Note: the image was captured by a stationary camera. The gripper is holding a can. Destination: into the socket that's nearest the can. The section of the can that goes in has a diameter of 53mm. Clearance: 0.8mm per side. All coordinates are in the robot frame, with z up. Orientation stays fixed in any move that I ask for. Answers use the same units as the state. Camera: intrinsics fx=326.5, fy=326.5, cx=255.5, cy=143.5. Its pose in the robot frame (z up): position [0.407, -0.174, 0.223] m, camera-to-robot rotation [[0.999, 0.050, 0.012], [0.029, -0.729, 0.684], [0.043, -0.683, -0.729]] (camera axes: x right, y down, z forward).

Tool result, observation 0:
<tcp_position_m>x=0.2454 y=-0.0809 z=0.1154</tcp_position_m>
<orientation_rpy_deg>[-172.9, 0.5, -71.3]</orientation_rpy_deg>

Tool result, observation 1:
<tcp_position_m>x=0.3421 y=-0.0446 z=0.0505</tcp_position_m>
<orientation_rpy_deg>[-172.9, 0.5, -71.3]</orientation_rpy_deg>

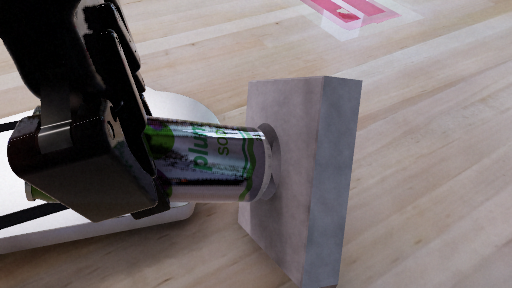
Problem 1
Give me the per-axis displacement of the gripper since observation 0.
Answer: x=0.0967 y=0.0363 z=-0.0649
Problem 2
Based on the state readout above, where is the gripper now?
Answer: x=0.3421 y=-0.0446 z=0.0505
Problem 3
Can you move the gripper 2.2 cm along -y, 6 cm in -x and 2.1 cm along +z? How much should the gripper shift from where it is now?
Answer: x=-0.0600 y=-0.0220 z=0.0210
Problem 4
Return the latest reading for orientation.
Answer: [-172.9, 0.5, -71.3]
